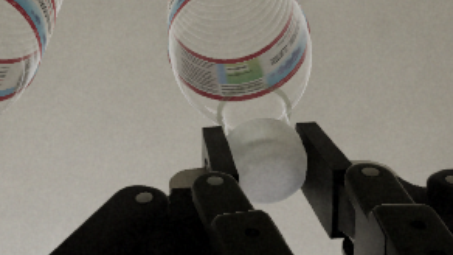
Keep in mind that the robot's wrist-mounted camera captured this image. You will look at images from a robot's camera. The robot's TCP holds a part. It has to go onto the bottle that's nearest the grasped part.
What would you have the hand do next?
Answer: Swing the part's rear end 3° left and 8° farther from the camera, pivoting on its leading end. Shift the part 0.9 mm right and 2.0 mm closer to the camera. Then push it straight on.
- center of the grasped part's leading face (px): (260, 151)
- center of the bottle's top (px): (258, 132)
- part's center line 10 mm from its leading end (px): (266, 170)
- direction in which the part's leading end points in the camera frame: [-0.04, -0.44, 0.90]
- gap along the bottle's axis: 7.1 mm
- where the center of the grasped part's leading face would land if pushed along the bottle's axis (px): (256, 137)
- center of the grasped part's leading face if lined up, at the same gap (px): (261, 147)
